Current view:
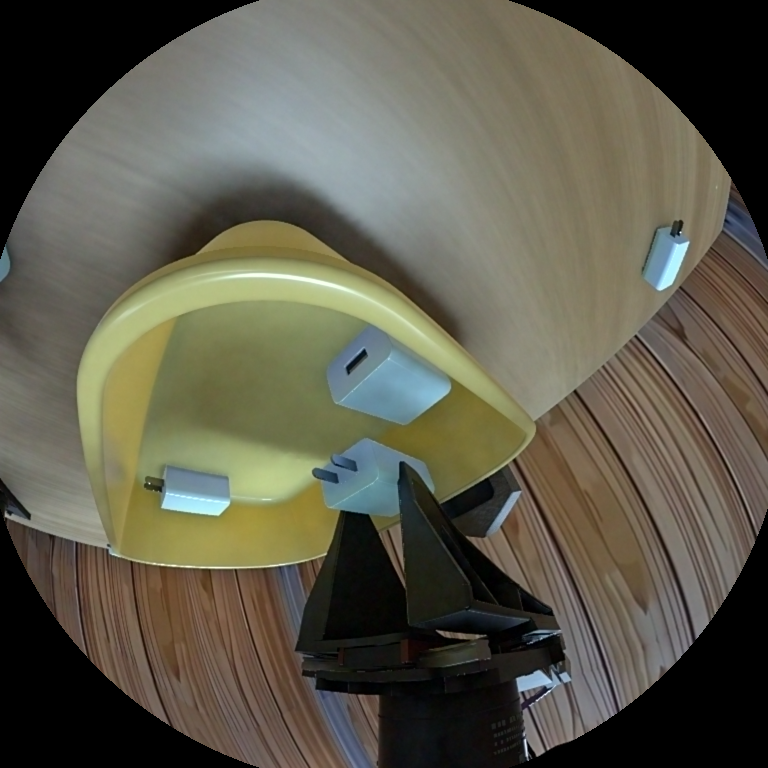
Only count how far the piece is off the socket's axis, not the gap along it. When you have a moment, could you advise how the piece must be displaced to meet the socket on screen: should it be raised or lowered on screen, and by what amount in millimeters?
Lowered, 3.0 mm

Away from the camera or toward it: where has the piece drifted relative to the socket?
Away from it

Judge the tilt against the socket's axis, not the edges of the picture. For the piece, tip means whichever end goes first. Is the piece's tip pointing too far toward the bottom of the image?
Yes

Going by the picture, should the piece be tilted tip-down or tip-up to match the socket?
tip-up

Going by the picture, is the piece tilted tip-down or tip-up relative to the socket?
tip-down
